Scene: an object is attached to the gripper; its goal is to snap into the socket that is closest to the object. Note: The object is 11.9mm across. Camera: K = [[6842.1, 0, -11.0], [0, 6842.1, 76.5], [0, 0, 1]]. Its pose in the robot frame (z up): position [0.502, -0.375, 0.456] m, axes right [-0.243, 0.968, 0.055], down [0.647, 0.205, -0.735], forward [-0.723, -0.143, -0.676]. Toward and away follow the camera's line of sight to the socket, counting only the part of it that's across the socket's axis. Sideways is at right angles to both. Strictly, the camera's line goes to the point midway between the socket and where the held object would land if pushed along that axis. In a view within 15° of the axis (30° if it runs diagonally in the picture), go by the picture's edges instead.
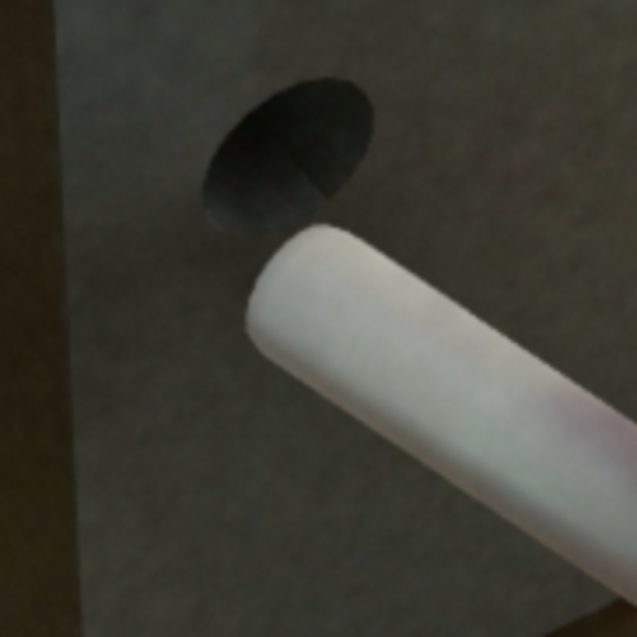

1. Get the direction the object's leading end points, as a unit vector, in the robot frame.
[-0.53, -0.85, -0.06]

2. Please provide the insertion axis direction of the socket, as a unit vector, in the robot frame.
[-0.72, -0.70, 0.00]

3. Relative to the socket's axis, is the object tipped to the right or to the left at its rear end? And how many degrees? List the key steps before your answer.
Leading end at (287,280)
30 mm back along its center line: (567,469)
If it were straight, that would be at (493,524)
The difference has a component of 91.7 px to the right
At about 12.98 px/mm, that's 91.7 / 12.98 = 7.1 mm
Its rear end leans asin(7.1 / 30) = 14° that way, so its leading end points to the left
So: 14° right

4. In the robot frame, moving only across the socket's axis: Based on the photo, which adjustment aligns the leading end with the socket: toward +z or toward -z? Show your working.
Move to the right ≈ 6.5 mm, along [-0.59, 0.61, 0.53]
Move away from the viewer ≈ 1.7 mm, along [-0.37, 0.38, -0.85]
z: 6.5 × 0.53 + 1.7 × -0.85 = 2.0 mm
So: +z
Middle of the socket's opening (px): (288,158)
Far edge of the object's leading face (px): (310,309)
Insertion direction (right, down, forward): [-0.50, -0.61, 0.62]
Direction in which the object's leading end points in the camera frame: [-0.70, -0.47, 0.54]
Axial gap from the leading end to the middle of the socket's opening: 10.4 mm
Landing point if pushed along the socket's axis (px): (219,200)
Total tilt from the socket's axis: 14°
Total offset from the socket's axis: 6.7 mm
